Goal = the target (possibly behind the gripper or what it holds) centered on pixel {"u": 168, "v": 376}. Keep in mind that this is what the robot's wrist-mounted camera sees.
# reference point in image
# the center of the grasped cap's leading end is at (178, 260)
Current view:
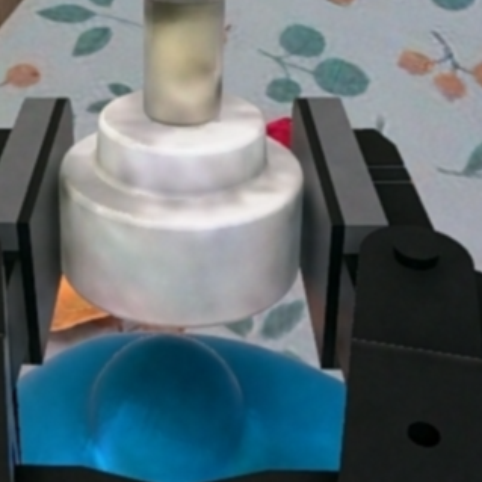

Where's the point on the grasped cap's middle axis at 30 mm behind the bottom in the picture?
(183, 75)
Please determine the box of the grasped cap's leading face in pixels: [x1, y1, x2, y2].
[60, 204, 298, 332]
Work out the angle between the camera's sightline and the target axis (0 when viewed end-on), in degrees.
27°
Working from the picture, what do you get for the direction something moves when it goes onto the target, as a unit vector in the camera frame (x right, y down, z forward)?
[0.00, 0.72, 0.69]
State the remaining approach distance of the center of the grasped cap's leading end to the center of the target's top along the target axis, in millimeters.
40.3 mm
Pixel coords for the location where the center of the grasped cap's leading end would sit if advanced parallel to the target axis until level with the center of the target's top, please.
(172, 384)
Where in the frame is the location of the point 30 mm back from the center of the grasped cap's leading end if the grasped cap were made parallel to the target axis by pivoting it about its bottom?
(185, 127)
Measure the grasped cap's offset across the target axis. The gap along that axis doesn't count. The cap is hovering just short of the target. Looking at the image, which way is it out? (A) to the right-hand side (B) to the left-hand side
A
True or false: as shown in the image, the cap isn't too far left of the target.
True
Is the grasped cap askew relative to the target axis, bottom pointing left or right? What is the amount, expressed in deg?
right, 1°
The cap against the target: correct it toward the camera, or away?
away
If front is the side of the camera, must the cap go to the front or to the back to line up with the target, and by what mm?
To the back, 1.6 mm.
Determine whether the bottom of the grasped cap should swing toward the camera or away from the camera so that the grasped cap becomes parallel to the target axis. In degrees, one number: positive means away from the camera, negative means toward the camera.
25
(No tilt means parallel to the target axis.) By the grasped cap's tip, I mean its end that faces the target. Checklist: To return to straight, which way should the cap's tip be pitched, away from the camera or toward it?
The tip should be pitched 25° away from the camera.
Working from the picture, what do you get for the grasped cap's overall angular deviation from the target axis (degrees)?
25°
